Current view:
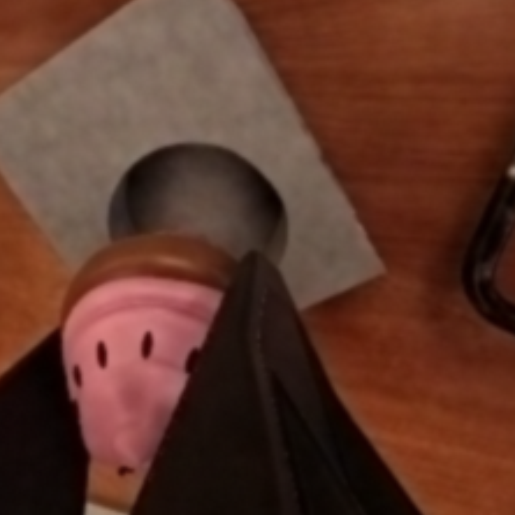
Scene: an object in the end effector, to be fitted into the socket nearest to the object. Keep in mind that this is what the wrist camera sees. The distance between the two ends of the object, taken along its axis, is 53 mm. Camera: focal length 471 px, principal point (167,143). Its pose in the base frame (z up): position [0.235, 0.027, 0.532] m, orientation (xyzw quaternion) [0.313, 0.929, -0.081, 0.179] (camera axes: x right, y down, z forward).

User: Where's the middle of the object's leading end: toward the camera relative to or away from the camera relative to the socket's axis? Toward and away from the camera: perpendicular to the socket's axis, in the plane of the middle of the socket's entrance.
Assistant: Away
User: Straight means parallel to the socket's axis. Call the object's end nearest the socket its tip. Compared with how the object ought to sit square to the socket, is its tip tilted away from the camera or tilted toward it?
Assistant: Toward it
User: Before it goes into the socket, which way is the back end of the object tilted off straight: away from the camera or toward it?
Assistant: The back end is tilted 9° away from the camera.
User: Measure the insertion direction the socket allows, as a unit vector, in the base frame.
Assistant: [0.00, -0.36, -0.93]
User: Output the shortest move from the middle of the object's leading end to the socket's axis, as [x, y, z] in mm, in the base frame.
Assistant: [-4.7, -3.2, 1.2]
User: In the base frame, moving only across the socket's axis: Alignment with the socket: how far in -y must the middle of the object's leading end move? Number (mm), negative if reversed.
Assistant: 3.2
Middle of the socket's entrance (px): (195,230)
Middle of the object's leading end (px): (185,269)
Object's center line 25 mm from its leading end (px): (169,339)
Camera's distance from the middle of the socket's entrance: 14.4 cm
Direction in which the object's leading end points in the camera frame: [0.18, -0.39, 0.90]
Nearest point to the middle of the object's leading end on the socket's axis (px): (190,251)
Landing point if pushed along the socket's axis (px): (190,247)
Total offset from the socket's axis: 5.8 mm
